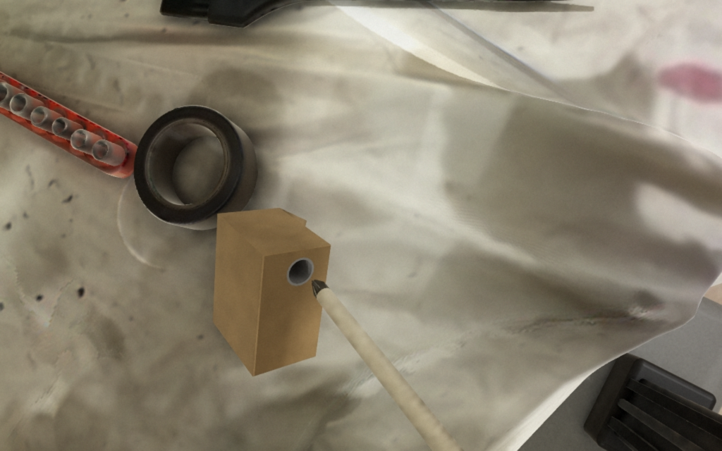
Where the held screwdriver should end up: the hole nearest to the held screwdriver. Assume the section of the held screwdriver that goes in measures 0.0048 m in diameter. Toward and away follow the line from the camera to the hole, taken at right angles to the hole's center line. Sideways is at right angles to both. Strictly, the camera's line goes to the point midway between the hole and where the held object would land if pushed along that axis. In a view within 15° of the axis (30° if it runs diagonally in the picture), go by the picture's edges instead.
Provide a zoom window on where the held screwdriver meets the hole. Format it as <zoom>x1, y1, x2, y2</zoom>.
<zoom>220, 220, 370, 370</zoom>
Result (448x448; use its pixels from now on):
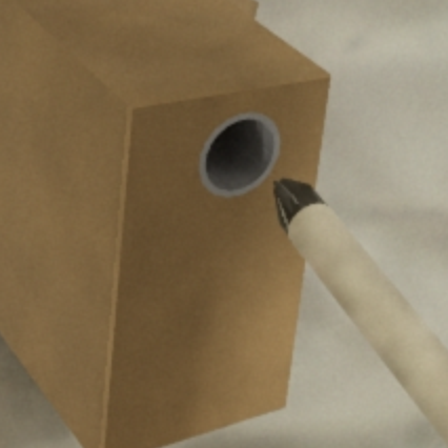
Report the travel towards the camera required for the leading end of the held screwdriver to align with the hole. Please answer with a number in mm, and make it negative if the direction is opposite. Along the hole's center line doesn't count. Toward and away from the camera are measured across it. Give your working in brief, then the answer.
Leading end at [278, 184], hole at [240, 155]
Gap along the axis ≈ 13.2 mm
Pushed straight in, it lands at [211, 126]
Its miss has a component of 40.5 px nearer to the camera
Scale that way ≈ 7.2 px/mm
Offset = 40.5 / 7.2 = 5.6 mm
Final answer: -5.6
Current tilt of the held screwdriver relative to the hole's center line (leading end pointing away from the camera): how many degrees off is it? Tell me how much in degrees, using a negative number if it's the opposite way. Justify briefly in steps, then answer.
If it were straight, the held screwdriver would be seen about 44° from end-on
It's seen about 44° from end-on
Its tail end leans 44 - 44 = 0°
Final answer: 0
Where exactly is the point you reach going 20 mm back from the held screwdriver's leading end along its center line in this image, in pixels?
[378, 310]
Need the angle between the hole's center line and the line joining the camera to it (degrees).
42
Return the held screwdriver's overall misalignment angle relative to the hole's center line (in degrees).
7
